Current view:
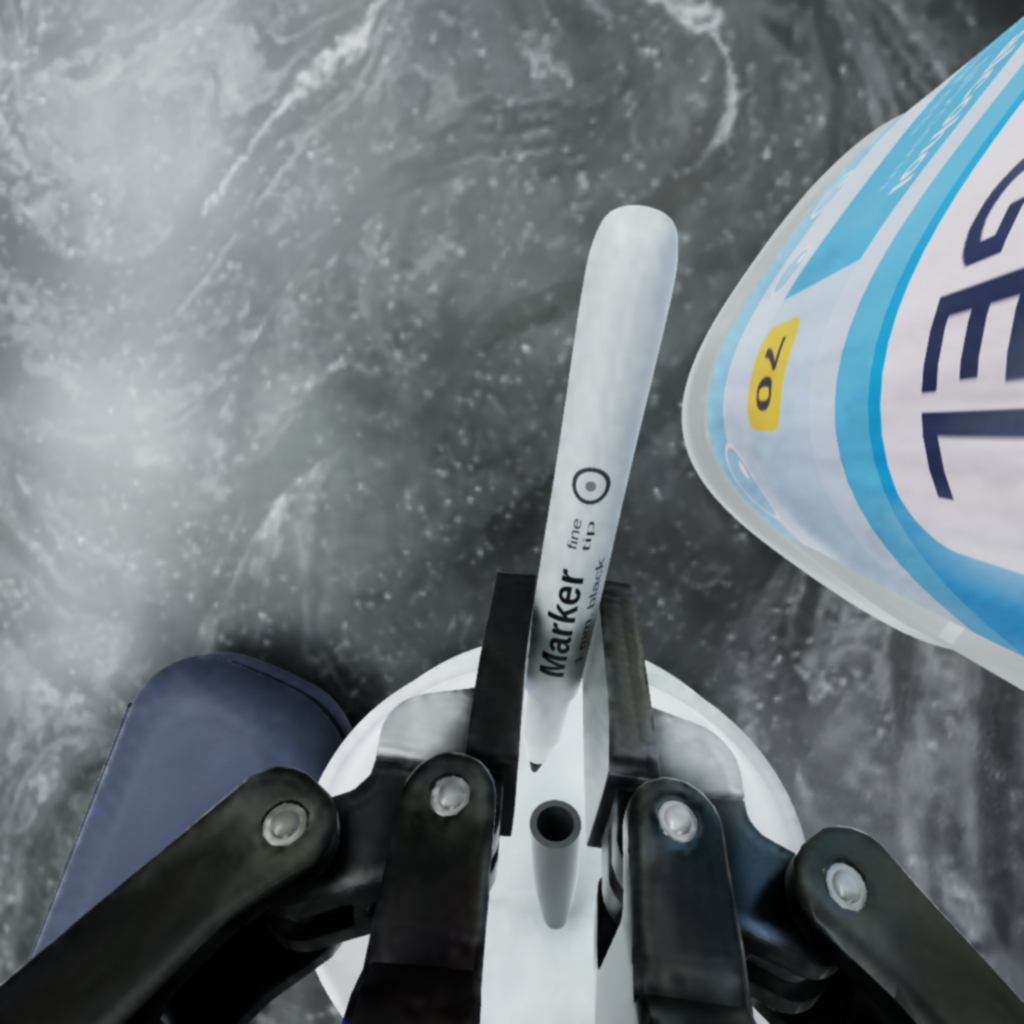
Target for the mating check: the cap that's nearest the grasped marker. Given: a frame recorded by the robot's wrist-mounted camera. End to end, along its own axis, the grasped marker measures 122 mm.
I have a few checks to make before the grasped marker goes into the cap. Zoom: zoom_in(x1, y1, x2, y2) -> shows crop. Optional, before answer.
zoom_in(420, 630, 690, 900)
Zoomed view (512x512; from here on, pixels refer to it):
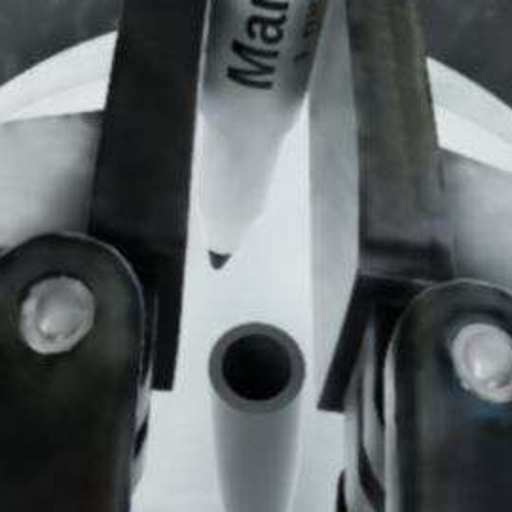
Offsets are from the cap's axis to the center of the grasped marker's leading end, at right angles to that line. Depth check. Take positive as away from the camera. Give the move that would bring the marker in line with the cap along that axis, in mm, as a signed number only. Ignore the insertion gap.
+3.4
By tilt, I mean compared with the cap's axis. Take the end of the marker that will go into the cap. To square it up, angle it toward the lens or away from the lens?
Toward the lens
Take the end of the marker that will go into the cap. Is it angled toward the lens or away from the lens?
Away from the lens
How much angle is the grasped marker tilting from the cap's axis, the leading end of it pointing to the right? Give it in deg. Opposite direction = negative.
-6
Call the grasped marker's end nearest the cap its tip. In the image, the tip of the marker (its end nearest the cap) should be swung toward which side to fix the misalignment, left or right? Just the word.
right
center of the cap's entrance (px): (256, 366)
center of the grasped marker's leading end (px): (216, 265)
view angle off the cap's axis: 31 deg
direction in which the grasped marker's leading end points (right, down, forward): [-0.07, 0.74, 0.67]
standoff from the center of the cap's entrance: 2.68 cm
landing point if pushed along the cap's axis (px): (220, 390)
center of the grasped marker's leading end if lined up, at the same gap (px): (256, 241)
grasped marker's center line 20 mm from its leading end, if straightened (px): (213, 154)
